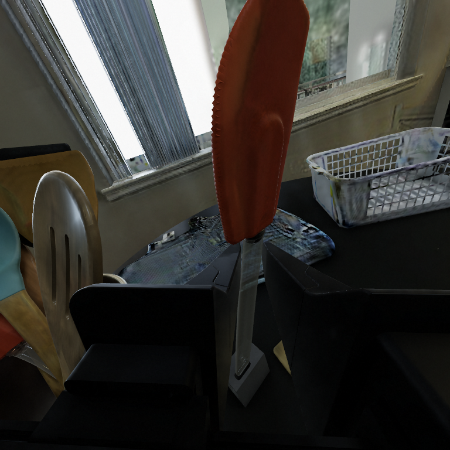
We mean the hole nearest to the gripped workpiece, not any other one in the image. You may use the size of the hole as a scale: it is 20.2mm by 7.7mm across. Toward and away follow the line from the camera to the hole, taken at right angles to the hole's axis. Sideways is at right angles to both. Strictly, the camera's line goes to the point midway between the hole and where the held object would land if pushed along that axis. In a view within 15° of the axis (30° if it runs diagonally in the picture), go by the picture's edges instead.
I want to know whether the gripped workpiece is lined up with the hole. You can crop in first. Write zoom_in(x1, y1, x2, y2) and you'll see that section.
zoom_in(180, 320, 280, 420)
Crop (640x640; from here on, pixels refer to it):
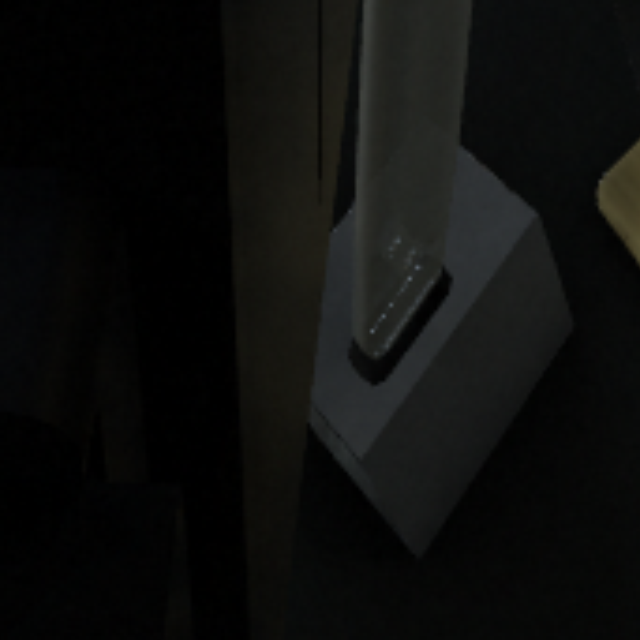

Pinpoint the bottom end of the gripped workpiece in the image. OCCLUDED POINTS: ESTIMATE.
(398, 305)

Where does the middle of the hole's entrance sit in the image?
(400, 317)

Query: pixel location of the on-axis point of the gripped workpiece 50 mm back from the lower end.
(410, 154)

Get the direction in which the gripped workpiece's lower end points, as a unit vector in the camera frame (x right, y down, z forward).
[0.02, 0.83, 0.56]

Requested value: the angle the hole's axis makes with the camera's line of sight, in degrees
23 degrees

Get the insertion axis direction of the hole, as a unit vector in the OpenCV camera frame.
[0.26, 0.82, 0.51]

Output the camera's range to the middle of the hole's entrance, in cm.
24.5 cm

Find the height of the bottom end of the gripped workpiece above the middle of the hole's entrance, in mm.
3.5 mm

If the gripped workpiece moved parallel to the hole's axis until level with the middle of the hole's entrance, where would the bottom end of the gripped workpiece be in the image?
(402, 315)

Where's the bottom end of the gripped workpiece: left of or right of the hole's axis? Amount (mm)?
Right, 0.5 mm

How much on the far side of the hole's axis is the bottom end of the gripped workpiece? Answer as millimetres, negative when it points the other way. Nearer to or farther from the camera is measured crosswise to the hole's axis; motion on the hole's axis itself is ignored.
0.1

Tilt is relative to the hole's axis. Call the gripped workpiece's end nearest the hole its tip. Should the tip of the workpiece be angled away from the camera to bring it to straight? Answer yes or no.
no

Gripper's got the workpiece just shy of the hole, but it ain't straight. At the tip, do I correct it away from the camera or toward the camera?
Toward

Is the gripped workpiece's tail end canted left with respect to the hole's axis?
No

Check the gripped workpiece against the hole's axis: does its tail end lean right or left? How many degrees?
Right, 12 degrees

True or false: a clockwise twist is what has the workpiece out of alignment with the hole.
False

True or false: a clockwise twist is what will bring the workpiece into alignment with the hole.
True
